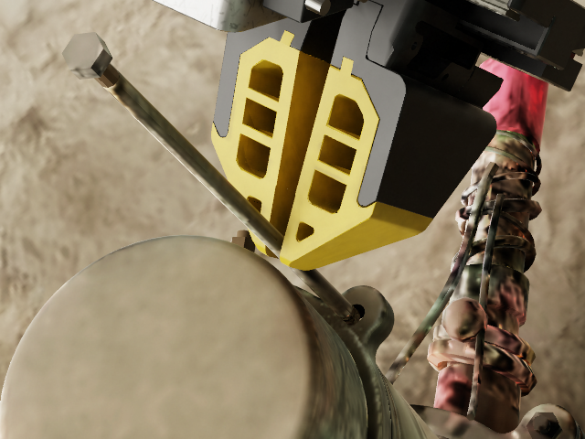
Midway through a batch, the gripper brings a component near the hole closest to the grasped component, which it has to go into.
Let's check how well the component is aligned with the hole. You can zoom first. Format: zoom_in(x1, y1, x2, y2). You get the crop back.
zoom_in(280, 270, 380, 370)
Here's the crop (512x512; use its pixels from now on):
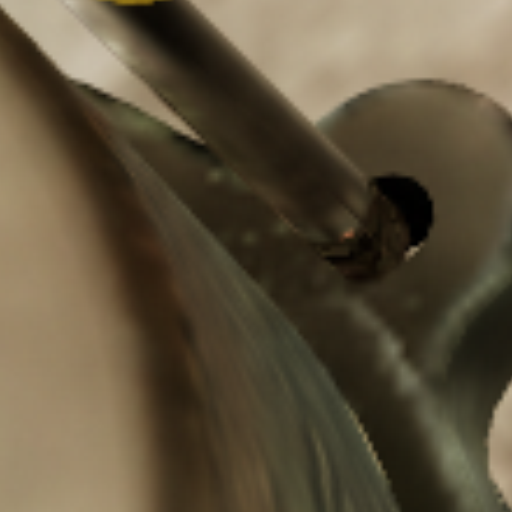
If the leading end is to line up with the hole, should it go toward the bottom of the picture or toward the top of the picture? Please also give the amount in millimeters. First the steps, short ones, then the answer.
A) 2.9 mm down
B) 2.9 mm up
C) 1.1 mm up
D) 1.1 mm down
Leading end at (371, 244), hole at (387, 219)
Gap along the axis ≈ 3.2 mm
Pushed straight in, it lands at (387, 263)
Its miss has a component of 44.1 px toward the bottom of the picture
Scale that way ≈ 15.14 px/mm
Offset = 44.1 / 15.14 = 2.9 mm
Answer: B
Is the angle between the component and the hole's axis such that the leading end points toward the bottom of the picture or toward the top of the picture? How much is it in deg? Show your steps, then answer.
Leading end at (371, 244)
30 mm back along its center line: (195, 70)
If it were straight, that would be at (208, 50)
The difference has a component of 17.2 px toward the bottom of the picture
At about 15.72 px/mm, that's 17.2 / 15.72 = 1.1 mm
Its upper end leans asin(1.1 / 30) = 2° that way, so its leading end points toward the top of the picture
Answer: Up, 2 degrees
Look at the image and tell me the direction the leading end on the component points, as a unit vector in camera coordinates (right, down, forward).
[0.36, 0.38, 0.85]
